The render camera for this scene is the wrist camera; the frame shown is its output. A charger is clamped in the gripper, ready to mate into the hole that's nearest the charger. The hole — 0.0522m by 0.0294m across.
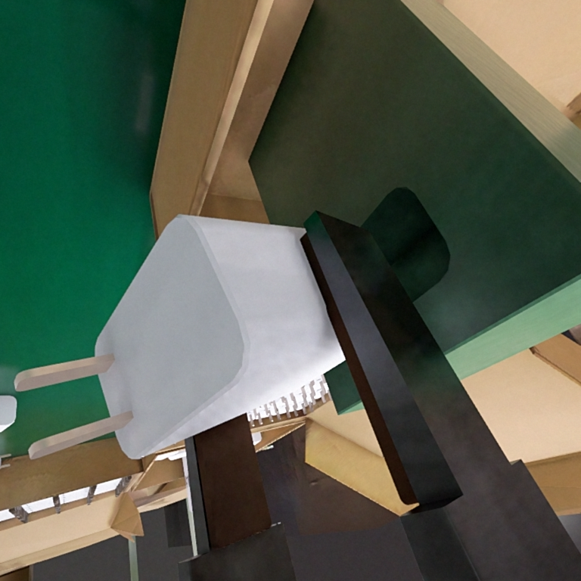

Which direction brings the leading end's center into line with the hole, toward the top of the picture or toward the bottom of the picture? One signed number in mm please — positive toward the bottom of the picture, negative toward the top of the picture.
-11

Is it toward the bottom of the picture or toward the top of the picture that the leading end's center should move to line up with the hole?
up

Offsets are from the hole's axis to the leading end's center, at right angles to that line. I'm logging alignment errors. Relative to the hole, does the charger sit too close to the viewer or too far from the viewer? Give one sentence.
It sits too far from the viewer.

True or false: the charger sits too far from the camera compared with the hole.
True

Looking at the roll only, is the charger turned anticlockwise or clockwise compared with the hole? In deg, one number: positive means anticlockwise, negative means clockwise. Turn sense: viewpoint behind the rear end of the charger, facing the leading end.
-0.7

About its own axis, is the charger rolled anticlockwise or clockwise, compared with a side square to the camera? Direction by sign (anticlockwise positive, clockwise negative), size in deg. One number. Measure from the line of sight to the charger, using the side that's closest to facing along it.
20.9

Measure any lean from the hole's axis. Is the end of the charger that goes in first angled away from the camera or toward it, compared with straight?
away

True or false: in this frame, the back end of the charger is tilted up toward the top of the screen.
False

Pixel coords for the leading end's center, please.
(315, 319)

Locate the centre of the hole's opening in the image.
(367, 278)

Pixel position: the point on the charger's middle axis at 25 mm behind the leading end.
(250, 332)

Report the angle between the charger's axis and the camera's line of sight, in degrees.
37.9 degrees

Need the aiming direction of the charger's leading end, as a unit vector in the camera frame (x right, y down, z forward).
[0.66, -0.06, 0.75]

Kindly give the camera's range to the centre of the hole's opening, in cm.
10.6 cm

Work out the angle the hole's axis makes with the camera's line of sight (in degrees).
46.7 degrees

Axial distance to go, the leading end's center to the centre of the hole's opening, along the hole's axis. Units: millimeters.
16 mm

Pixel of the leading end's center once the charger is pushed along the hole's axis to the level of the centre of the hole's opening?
(356, 316)

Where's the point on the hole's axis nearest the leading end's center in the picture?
(325, 277)
